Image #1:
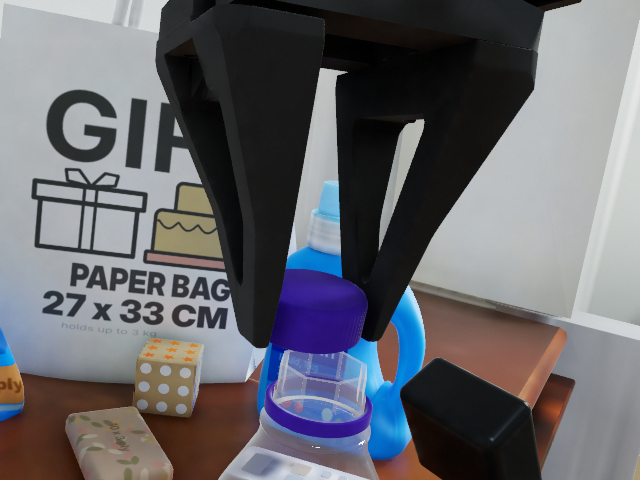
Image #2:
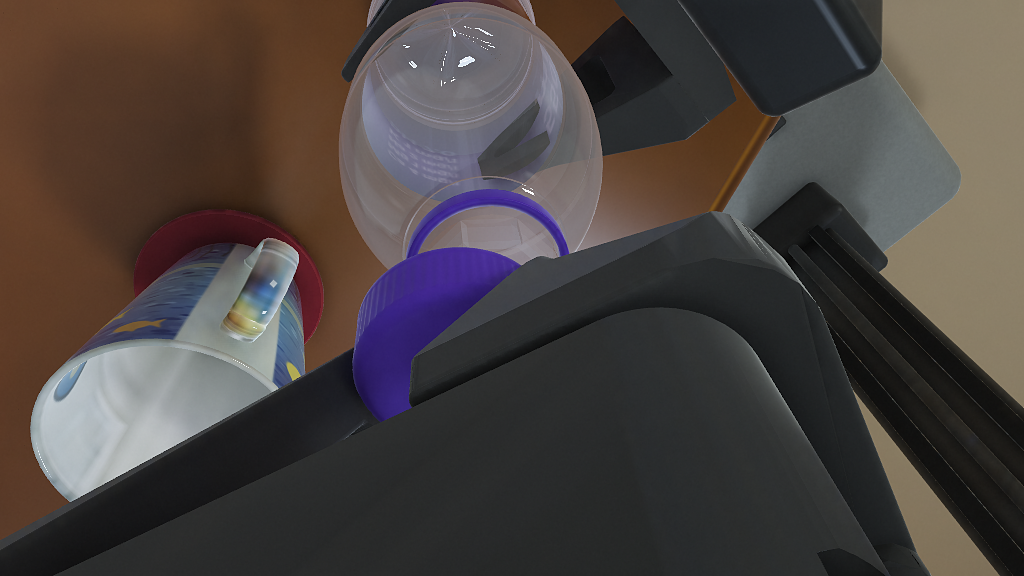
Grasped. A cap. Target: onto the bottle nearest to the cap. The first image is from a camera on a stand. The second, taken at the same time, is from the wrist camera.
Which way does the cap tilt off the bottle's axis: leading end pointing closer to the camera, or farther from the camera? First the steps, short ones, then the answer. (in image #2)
If it were straight, the cap would be seen about 33° from end-on
It's seen about 39° from end-on
Its tail end leans 39 - 33 = 6° farther from the camera, so its leading end points closer to the camera
So: Closer

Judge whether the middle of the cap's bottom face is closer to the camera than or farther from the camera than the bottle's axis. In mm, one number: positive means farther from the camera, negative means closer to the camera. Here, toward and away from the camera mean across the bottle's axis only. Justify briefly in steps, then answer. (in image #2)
Image #2: leading end at (455, 327), bottle at (493, 303)
Image #1: leading end at (305, 327), bottle at (324, 363)
Let g be the gap along the axis, d the offset away from image #2's camera, and s the offset to the right in image #2
s ≈ -6.3 mm
In image #2 it looks 2.8 mm out along the axis: 0.52 g + 0.85 d + 0.04 s = 2.8
In image #1 it looks 8.6 mm out along the axis: 0.93 g - 0.37 d + 0.03 s = 8.6
Solving: g = 8.7 mm, d = -1.8 mm
So: -1.8

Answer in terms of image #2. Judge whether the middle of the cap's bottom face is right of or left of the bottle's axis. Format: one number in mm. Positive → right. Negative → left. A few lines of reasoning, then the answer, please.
Leading end at (455, 327), bottle at (493, 303)
Gap along the axis ≈ 8.8 mm
Pushed straight on, it lands at (453, 298)
Its miss has a component of 38.5 px left
Scale that way ≈ 6.12 px/mm
Offset = 38.5 / 6.12 = 6.3 mm
So: -6.3
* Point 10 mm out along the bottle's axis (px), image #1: (330, 328)
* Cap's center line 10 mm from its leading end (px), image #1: (311, 292)
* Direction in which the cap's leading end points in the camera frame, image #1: [-0.16, 0.94, 0.30]
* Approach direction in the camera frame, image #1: [-0.15, 0.97, 0.19]
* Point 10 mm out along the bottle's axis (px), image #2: (498, 336)
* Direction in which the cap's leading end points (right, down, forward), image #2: [-0.12, -0.59, 0.80]
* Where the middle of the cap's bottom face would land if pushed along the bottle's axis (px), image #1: (301, 358)

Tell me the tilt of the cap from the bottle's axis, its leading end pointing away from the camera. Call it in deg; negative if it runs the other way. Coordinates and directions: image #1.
7

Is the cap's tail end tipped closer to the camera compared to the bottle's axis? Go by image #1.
Yes
